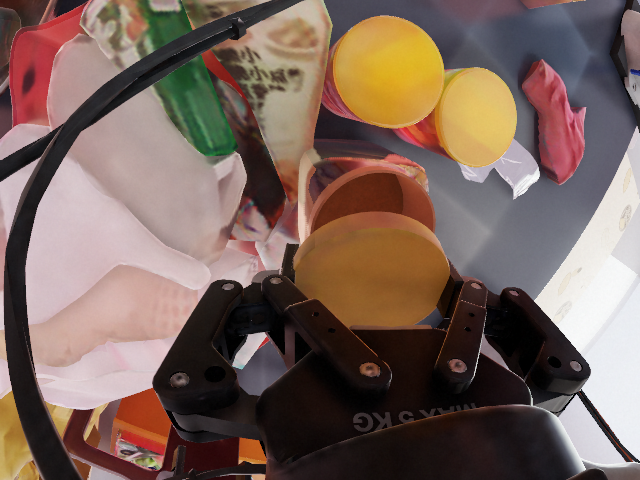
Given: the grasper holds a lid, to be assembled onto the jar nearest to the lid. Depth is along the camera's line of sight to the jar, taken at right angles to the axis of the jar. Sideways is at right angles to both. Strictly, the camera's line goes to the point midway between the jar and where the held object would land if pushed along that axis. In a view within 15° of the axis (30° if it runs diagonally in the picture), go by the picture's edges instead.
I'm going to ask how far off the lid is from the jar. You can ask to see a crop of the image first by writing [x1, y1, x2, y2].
[280, 120, 540, 380]
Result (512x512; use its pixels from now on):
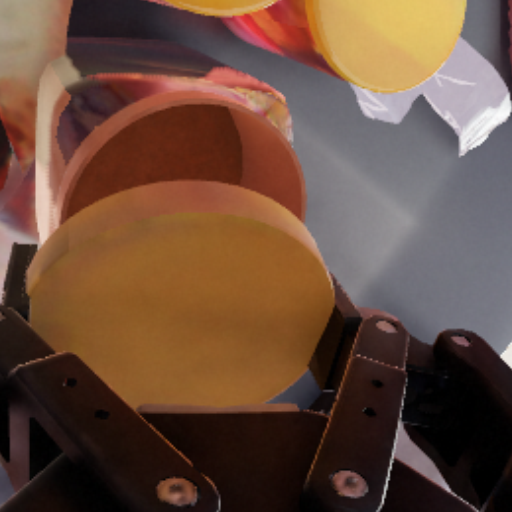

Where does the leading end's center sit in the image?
(175, 310)

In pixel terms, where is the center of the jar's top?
(190, 227)

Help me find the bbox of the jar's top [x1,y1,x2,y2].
[58, 97, 306, 334]

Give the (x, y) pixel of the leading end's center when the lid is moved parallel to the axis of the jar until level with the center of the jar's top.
(154, 269)

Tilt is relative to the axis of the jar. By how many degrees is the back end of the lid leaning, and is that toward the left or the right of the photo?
14°, toward the left.

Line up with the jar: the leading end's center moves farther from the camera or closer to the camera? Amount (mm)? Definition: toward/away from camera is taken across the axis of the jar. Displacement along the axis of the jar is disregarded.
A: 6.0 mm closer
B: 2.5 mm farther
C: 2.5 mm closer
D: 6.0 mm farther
A

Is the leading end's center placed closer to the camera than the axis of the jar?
No

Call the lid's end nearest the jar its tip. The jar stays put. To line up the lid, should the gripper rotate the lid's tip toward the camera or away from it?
Rotate the tip 6° away from the camera.

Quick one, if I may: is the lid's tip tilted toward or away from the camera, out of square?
Toward
